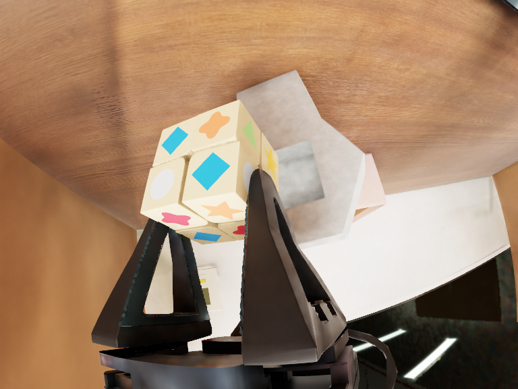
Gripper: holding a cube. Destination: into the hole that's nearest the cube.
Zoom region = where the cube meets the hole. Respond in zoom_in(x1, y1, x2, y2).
zoom_in(130, 40, 410, 320)
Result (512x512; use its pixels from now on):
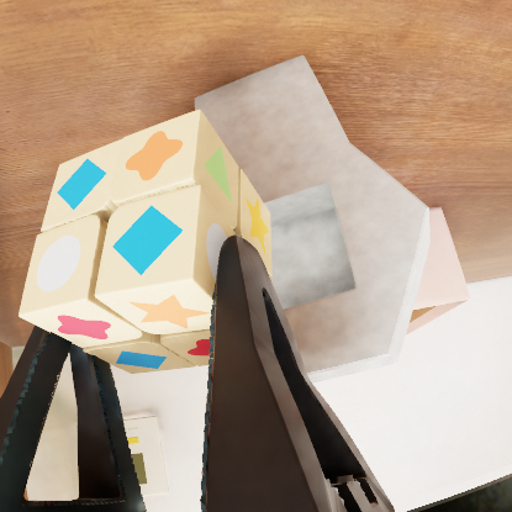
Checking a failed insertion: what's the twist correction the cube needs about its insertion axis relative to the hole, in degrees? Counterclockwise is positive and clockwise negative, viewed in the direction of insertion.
5°
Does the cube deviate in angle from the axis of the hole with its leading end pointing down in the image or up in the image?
Down
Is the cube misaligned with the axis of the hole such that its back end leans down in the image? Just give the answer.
No
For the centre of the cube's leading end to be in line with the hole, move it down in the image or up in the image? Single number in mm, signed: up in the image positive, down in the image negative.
33.0
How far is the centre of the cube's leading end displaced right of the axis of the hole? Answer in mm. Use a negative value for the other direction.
-10.0
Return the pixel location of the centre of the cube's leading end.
(200, 293)
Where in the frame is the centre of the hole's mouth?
(287, 249)
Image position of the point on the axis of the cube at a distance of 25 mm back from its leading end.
(159, 256)
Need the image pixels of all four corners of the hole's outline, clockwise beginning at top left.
(227, 215), (328, 181), (357, 288), (245, 319)
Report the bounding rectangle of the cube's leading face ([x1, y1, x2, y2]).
[130, 212, 275, 374]
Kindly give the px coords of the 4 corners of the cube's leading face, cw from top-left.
(144, 244), (271, 212), (275, 357), (130, 374)
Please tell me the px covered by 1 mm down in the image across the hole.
2.1
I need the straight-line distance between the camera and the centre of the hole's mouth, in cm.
21.5 cm
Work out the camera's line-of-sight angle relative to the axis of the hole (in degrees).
24°
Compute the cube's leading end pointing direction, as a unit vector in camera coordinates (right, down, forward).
[0.41, 0.43, 0.81]
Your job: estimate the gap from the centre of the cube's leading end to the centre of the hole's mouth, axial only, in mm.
65.3 mm
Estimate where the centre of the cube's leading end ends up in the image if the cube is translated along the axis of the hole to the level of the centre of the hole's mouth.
(268, 323)
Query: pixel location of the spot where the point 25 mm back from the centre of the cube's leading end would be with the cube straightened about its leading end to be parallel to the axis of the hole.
(159, 275)
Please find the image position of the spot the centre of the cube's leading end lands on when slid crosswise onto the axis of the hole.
(229, 193)
